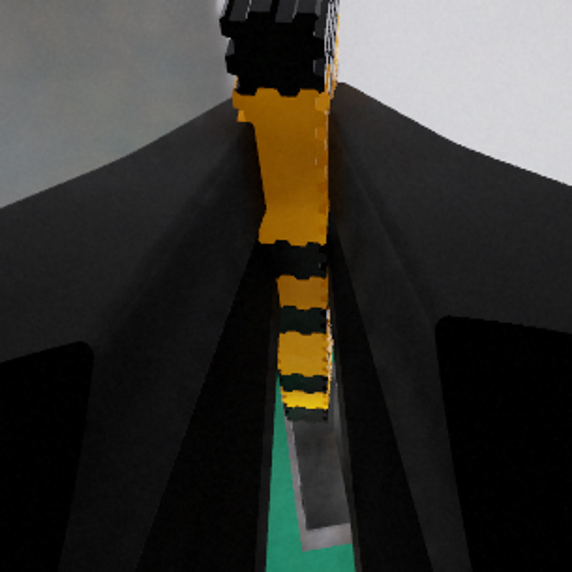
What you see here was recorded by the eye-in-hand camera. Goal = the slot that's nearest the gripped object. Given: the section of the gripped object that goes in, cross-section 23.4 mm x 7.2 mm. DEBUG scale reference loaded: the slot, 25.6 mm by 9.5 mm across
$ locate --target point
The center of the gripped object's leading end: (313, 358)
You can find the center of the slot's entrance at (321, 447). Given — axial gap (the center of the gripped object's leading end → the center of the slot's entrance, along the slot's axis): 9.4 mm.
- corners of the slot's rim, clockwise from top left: (285, 383), (334, 376), (362, 521), (305, 530)
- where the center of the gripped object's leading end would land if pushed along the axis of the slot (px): (314, 380)
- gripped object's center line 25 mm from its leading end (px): (309, 284)
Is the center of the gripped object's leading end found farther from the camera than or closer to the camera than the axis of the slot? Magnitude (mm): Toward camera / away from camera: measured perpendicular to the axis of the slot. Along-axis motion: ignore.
12.6 mm farther
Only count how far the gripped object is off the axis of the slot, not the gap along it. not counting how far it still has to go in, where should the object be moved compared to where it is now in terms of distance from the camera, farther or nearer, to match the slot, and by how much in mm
nearer, 12.6 mm
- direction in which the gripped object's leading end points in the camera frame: [0.06, 0.62, 0.78]
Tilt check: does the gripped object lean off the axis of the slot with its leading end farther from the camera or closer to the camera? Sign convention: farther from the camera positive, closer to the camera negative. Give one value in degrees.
+0.8
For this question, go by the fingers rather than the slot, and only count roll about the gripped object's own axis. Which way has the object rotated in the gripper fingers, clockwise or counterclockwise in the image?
Clockwise
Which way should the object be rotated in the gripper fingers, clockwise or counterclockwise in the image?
Counterclockwise
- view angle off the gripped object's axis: 24.8°
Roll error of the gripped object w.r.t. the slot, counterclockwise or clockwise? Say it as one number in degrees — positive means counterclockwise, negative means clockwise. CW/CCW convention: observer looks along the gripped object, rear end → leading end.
-13.7
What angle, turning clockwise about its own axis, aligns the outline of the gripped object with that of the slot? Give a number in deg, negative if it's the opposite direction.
-13.7
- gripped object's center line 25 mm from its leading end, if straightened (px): (308, 282)
